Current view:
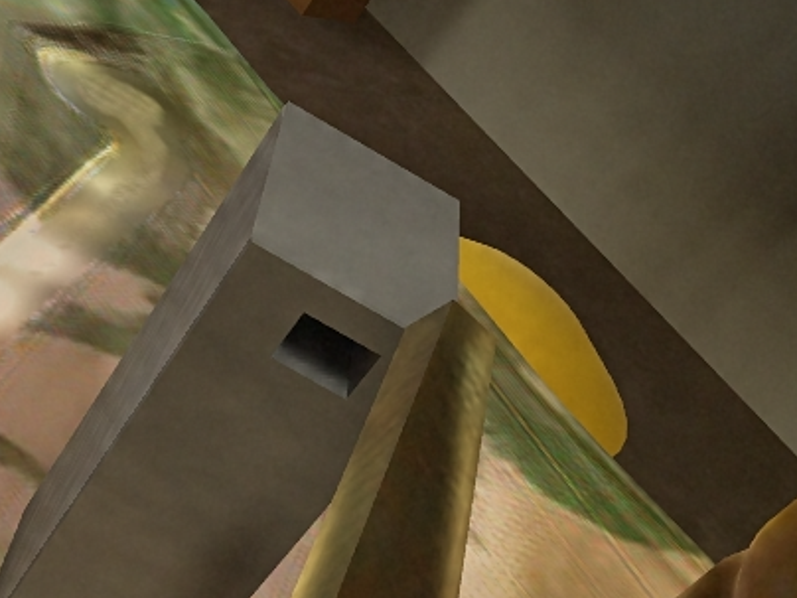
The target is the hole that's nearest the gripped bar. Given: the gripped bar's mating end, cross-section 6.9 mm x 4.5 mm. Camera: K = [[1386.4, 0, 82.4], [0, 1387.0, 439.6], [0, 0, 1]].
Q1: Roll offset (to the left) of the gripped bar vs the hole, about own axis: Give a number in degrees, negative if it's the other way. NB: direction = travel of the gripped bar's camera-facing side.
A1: -16
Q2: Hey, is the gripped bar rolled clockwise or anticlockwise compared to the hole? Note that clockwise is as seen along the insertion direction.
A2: clockwise
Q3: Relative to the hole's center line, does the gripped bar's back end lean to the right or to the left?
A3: left
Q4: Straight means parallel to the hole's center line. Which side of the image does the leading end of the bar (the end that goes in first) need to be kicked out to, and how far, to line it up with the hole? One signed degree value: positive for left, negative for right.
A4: 8°
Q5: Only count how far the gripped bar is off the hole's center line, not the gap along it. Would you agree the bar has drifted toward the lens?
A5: Yes
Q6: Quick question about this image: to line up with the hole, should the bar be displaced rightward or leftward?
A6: It should be displaced leftward.
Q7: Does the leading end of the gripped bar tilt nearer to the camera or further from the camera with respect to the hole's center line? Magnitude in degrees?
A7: 8° nearer
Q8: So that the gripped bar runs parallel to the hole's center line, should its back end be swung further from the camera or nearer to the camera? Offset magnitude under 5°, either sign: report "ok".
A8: nearer
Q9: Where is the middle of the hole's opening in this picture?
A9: [325, 356]
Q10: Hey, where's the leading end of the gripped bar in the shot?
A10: [451, 331]
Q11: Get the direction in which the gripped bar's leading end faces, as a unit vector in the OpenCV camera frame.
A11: [0.34, -0.66, 0.67]
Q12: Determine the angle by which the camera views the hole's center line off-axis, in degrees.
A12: 32
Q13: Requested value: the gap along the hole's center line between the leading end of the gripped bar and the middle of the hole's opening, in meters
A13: 0.0152
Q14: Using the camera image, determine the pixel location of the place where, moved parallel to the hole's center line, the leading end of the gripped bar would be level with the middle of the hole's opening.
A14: [453, 236]
